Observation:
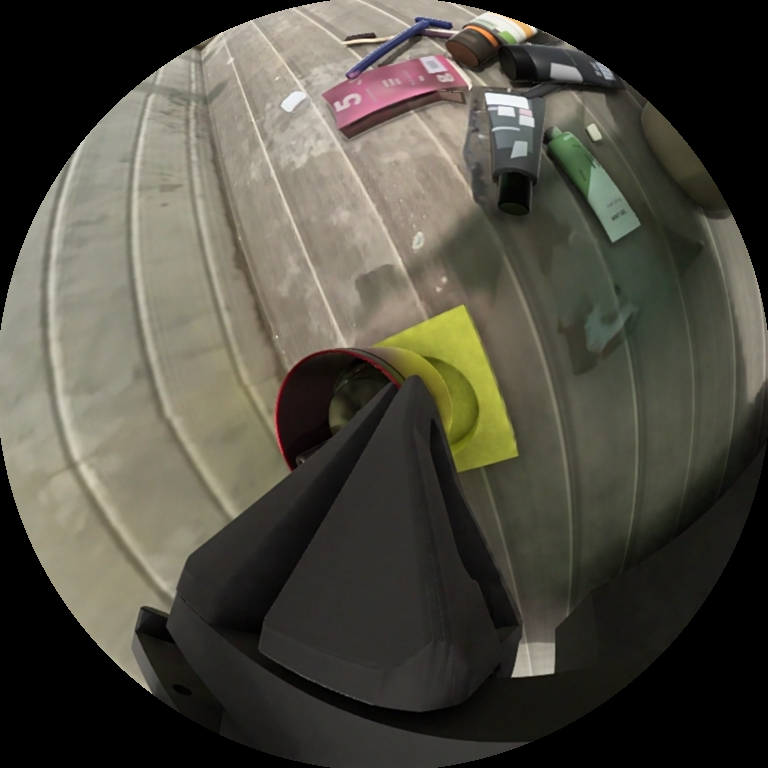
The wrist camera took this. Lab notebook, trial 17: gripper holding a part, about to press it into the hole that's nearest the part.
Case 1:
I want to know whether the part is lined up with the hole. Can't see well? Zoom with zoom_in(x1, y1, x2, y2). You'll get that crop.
zoom_in(290, 220, 580, 510)
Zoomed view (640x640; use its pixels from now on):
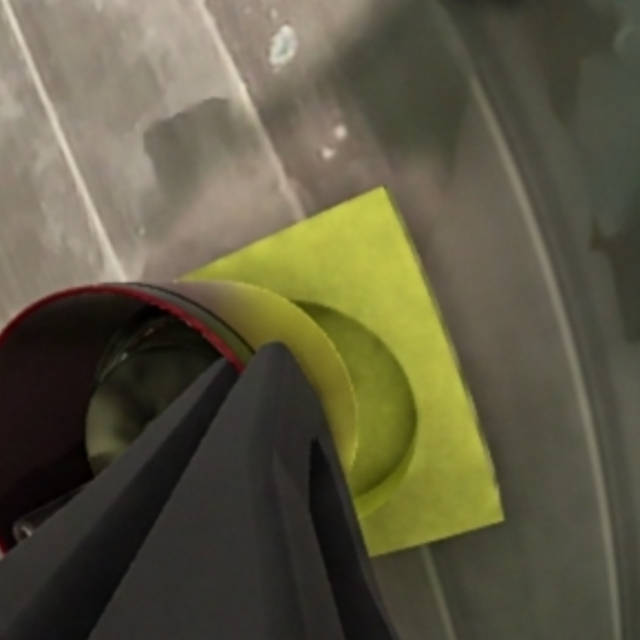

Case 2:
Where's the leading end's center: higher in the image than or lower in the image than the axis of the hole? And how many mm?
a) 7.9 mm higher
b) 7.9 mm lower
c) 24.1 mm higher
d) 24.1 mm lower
a

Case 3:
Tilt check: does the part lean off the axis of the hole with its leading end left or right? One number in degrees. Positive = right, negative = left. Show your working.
Leading end at (222, 419)
10 mm back along its center line: (204, 429)
If it were straight, that would be at (207, 435)
The difference has a component of 3.2 px left
At about 4.23 px/mm, that's 3.2 / 4.23 = 0.8 mm
Its tail end leans asin(0.8 / 10) = 5° that way, so its leading end points right
Answer: 5

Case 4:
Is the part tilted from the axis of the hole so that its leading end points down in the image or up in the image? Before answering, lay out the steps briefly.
Leading end at (222, 419)
10 mm back along its center line: (204, 429)
If it were straight, that would be at (207, 435)
The difference has a component of 5.9 px up in the image
At about 4.07 px/mm, that's 5.9 / 4.07 = 1.4 mm
Its tail end leans asin(1.4 / 10) = 8° that way, so its leading end points down in the image
Answer: down
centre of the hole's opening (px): (290, 424)
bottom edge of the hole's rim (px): (283, 530)
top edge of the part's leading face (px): (231, 281)
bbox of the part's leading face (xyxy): [107, 281, 357, 546]
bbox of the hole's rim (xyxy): [174, 300, 416, 532]
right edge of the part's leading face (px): (357, 440)
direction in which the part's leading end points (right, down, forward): [0.41, -0.13, 0.90]
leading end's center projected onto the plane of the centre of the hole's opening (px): (246, 391)
